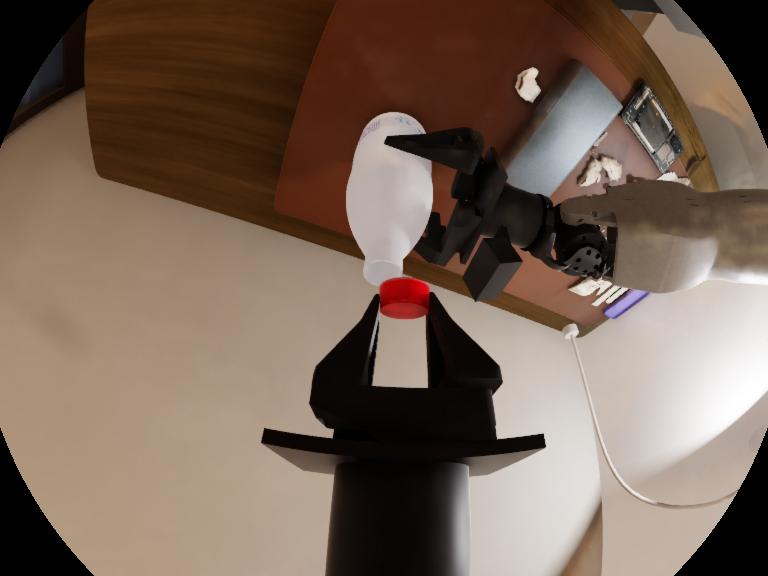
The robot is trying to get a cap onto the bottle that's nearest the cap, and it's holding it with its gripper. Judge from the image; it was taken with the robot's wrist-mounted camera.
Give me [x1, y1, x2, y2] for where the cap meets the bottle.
[320, 200, 480, 360]
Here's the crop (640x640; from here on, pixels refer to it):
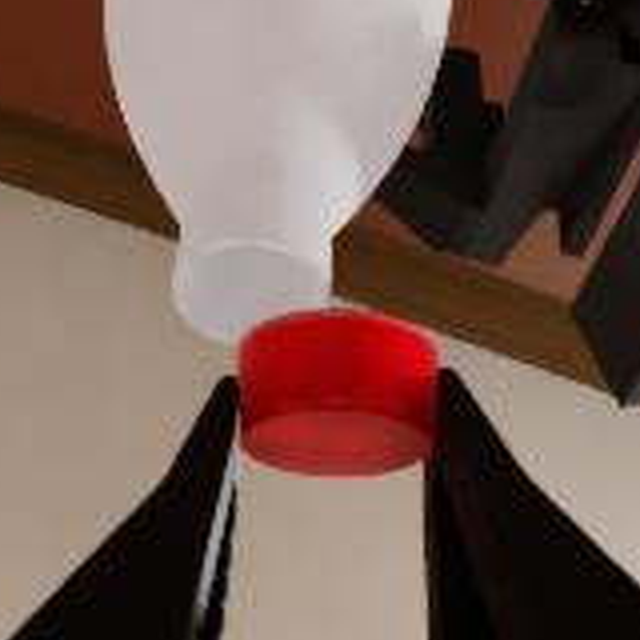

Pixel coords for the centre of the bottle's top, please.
(250, 296)

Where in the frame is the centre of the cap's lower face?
(338, 353)

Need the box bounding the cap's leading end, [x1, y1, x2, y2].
[237, 307, 438, 392]

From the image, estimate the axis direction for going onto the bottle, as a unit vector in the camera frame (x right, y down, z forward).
[0.06, -0.77, 0.64]

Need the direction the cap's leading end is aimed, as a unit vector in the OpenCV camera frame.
[0.05, -0.91, 0.42]

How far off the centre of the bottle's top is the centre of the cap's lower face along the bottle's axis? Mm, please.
7 mm

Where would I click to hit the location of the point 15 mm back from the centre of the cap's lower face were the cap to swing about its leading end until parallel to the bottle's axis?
(336, 432)

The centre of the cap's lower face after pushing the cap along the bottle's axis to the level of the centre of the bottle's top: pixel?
(338, 318)

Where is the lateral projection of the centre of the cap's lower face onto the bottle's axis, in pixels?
(247, 330)

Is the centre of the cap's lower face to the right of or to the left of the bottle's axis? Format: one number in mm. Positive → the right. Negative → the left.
14

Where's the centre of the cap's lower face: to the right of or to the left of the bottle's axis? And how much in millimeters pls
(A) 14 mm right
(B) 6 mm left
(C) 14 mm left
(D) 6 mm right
A

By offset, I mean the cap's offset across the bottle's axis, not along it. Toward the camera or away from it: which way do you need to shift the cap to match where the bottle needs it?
Toward

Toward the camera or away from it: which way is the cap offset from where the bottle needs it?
Away

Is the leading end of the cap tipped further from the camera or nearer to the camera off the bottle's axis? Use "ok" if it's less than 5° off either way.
nearer

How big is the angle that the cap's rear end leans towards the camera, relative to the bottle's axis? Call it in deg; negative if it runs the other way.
-15

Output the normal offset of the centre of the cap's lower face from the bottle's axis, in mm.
15 mm
